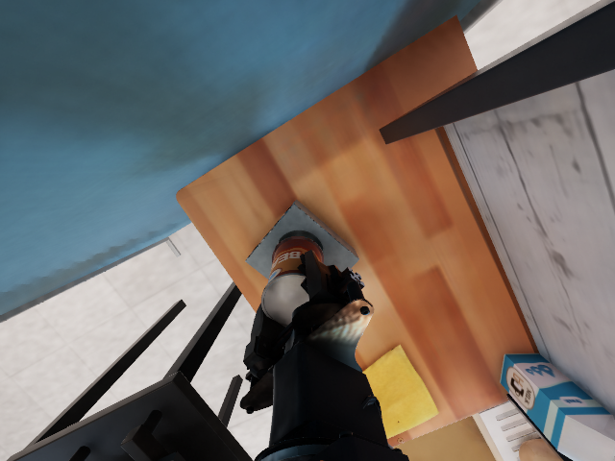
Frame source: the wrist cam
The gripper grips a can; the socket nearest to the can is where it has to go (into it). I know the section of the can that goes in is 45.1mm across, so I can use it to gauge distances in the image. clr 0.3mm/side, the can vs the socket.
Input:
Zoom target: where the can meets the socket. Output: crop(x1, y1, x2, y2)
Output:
crop(240, 190, 350, 300)
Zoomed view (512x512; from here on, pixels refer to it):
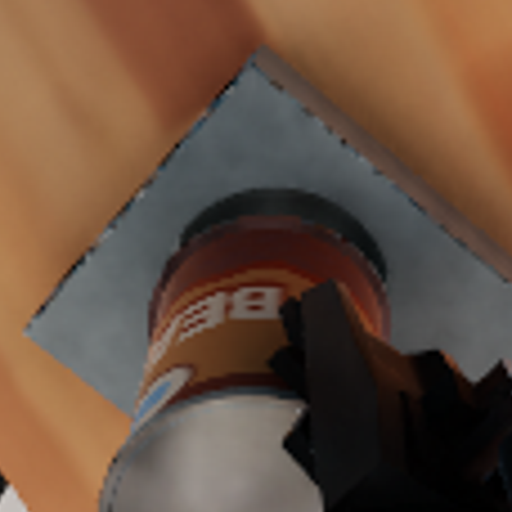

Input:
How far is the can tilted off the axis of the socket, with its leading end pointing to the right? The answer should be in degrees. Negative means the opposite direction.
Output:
-3

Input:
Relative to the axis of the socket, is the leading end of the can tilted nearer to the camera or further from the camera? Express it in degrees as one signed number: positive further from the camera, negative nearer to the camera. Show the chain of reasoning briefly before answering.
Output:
If it were straight, the can would be seen about 21° from end-on
It's seen about 30° from end-on
Its tail end leans 30 - 21 = 9° further from the camera, so its leading end points nearer to the camera
Answer: -9

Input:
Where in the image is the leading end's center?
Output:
(270, 323)

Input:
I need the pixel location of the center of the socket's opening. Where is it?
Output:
(275, 299)

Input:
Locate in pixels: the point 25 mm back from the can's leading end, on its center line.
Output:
(264, 399)

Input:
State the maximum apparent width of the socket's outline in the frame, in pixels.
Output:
231

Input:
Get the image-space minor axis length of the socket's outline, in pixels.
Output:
218

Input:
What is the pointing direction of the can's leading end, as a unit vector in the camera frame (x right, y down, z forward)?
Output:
[0.00, -0.40, 0.91]

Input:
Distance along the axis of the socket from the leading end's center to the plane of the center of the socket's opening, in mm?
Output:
Can't tell exactly from this far: roughly 0 to 23 mm. A closer look would help.

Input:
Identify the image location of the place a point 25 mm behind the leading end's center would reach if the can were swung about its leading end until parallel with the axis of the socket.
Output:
(260, 376)

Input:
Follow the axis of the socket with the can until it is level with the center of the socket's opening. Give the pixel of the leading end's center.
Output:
(274, 300)
